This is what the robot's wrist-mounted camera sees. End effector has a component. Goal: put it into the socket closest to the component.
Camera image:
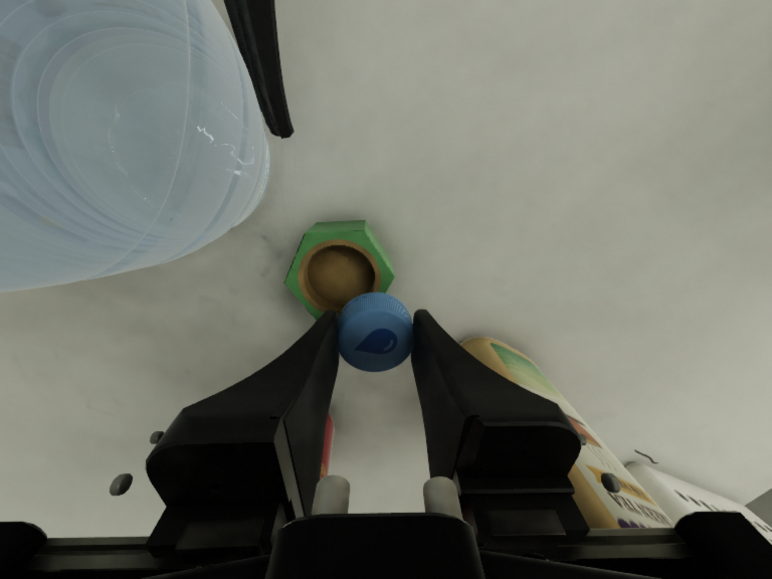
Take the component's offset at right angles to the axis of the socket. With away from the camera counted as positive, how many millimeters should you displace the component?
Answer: -13.6 mm
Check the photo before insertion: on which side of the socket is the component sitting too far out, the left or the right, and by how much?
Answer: The right, 17.3 mm
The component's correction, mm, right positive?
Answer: -17.3 mm
